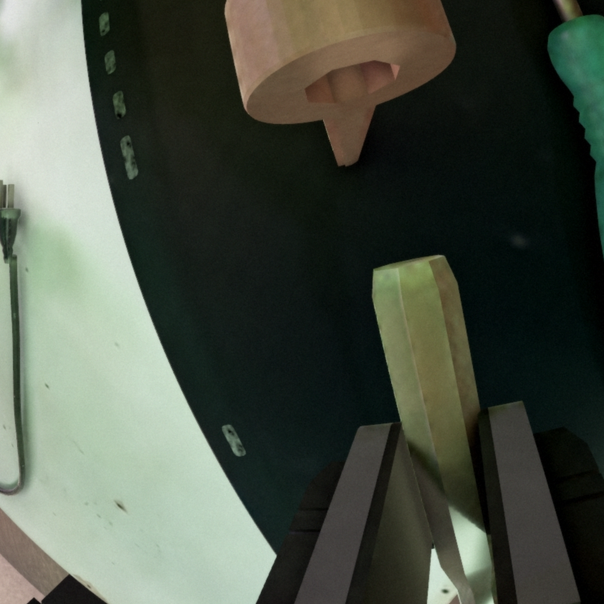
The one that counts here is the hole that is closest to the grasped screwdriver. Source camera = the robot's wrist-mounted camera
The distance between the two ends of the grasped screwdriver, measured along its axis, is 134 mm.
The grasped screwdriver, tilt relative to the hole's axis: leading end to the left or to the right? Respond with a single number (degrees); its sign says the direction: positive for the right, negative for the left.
6
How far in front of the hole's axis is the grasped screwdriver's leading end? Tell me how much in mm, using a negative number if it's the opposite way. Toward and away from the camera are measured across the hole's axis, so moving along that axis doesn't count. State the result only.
-3.7
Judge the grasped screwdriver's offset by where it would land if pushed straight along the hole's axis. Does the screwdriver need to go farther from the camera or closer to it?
Closer to the camera, by 3.7 mm.
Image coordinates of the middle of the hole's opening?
[352, 83]
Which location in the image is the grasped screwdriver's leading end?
[407, 262]
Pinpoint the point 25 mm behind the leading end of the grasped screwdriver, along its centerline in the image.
[444, 431]
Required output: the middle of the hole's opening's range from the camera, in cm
5.9 cm
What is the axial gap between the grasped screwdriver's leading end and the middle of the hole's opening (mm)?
24.4
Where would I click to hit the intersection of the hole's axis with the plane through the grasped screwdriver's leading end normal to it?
[407, 265]
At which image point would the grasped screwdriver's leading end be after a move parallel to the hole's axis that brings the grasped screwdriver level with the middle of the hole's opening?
[356, 91]
